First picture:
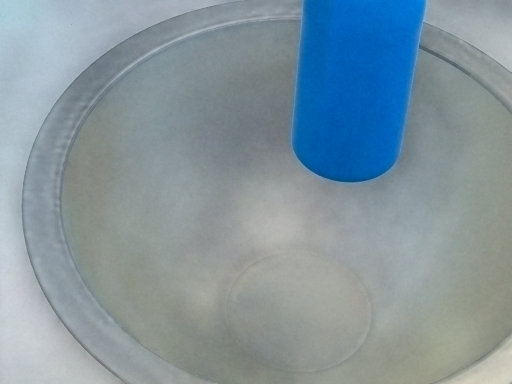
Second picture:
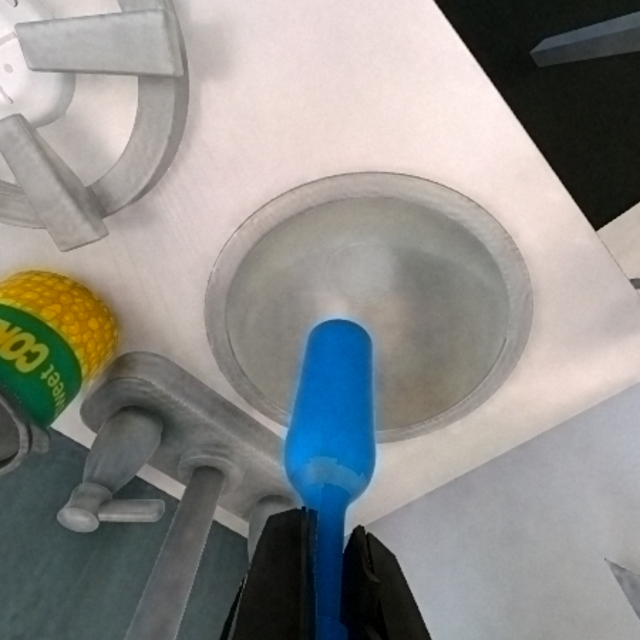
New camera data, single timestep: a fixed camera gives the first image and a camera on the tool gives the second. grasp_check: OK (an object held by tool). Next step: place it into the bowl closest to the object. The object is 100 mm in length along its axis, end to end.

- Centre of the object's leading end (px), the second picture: (339, 342)
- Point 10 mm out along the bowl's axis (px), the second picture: (367, 348)
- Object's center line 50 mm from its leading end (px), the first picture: (363, 7)
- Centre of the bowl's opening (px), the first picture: (309, 186)
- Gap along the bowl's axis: 6.7 mm
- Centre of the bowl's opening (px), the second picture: (366, 334)
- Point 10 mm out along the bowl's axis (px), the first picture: (312, 163)

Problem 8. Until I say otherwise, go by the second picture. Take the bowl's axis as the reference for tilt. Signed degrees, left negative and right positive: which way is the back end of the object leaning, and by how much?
-4°

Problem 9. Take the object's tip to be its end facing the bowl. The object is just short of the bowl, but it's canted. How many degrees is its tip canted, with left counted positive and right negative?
-4°
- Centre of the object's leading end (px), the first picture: (345, 148)

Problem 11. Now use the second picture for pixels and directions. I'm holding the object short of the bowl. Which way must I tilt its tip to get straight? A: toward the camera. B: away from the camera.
B
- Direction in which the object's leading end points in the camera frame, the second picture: [0.08, -0.44, 0.89]
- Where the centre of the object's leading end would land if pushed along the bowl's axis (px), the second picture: (339, 333)

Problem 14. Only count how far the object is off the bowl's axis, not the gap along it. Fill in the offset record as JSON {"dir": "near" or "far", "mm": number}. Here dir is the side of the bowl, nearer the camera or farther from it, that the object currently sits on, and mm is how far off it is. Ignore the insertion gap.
{"dir": "near", "mm": 1.5}

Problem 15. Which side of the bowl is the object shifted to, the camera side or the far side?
The camera side, 1.5 mm.
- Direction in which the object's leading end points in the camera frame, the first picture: [-0.05, 0.71, 0.70]
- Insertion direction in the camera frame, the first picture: [-0.04, 0.64, 0.77]

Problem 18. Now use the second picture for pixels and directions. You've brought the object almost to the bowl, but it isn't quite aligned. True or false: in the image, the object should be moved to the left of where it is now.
False

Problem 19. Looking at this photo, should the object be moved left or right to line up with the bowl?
It should be moved right.
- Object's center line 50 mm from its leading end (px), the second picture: (330, 443)
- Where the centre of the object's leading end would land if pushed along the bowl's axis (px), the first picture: (342, 163)
